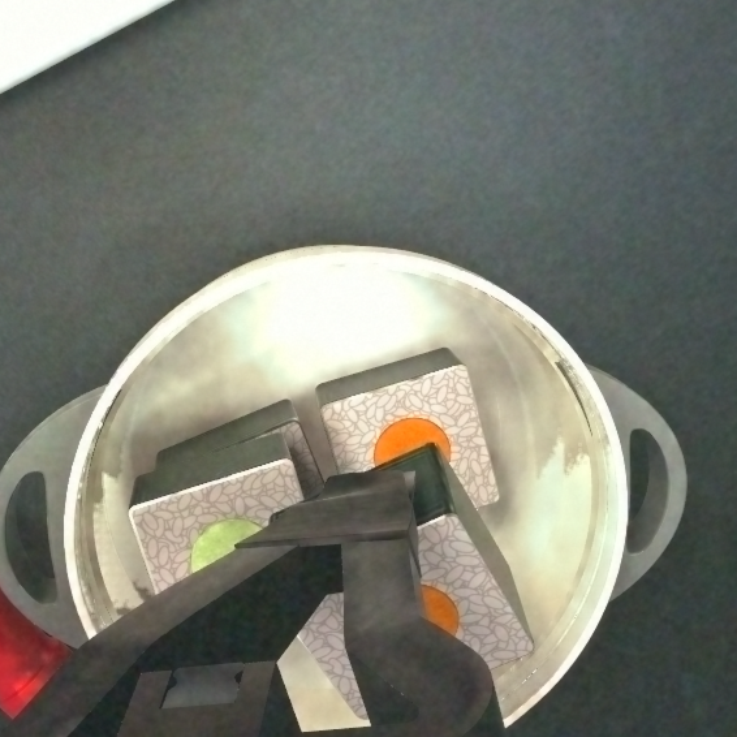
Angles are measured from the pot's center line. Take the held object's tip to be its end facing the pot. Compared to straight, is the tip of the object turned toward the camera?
Yes
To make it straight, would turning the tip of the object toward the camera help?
No
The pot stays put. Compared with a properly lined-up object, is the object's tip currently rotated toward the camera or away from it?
The tip is rotated 13.9° toward the camera.
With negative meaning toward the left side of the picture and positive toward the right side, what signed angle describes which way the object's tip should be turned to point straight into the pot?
-7.0°
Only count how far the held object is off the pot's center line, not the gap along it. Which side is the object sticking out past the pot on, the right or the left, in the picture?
right
